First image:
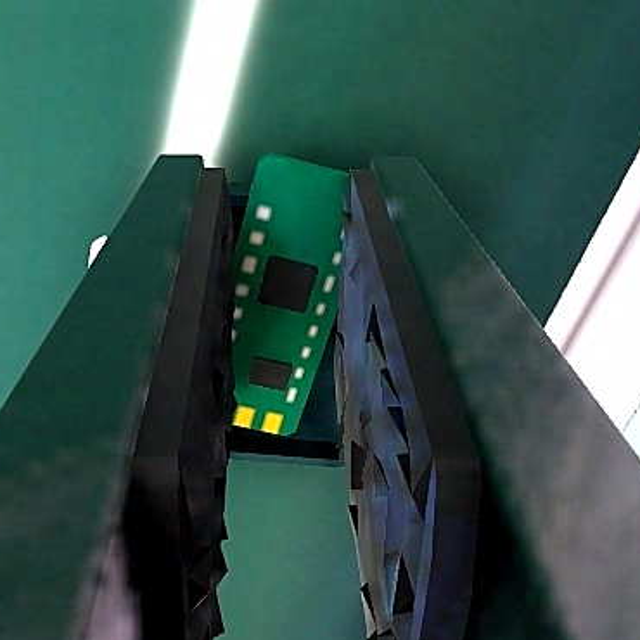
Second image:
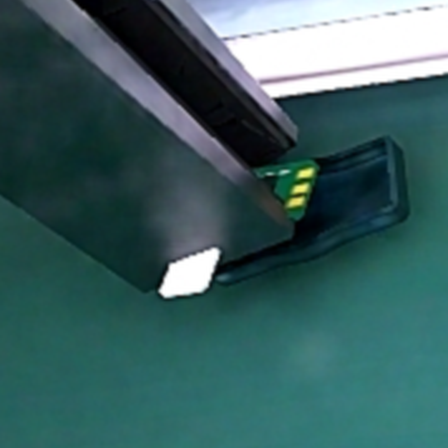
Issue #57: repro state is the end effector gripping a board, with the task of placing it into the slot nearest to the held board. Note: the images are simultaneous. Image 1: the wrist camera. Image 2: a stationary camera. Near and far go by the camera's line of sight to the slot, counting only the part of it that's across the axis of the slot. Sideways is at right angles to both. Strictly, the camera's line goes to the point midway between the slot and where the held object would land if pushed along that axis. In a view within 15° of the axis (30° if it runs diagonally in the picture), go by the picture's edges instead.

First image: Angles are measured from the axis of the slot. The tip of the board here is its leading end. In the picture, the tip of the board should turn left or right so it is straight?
right
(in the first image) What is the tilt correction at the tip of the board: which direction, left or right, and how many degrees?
Right, 7°
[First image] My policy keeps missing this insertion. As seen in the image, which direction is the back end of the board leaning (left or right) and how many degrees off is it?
Right, 7 degrees
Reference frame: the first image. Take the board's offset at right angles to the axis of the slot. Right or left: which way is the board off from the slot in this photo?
It's off to the left.
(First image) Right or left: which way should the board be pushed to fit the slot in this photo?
It should be pushed to the right.
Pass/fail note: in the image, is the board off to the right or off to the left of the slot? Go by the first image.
Off to the left
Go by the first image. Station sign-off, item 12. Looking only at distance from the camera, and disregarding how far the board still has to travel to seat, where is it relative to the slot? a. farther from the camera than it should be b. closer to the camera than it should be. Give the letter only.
b
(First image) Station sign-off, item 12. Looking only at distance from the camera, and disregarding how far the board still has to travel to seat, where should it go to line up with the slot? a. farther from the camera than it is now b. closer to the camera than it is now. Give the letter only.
a
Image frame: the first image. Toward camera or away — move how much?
7.8 mm away from the camera.
